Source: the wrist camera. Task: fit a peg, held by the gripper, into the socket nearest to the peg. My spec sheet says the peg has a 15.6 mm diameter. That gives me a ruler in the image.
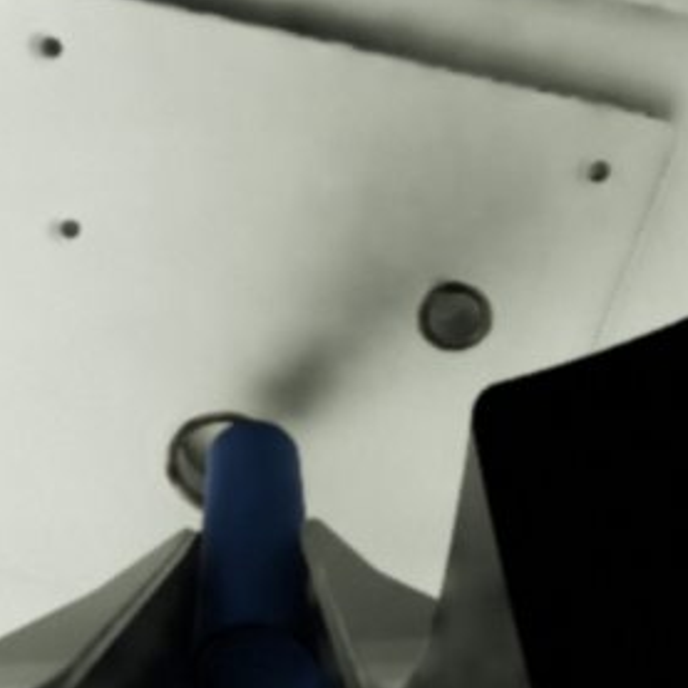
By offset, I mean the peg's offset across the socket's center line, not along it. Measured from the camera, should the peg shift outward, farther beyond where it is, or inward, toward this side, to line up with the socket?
Outward
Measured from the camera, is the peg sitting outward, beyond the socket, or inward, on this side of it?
Inward
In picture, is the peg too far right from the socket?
Yes
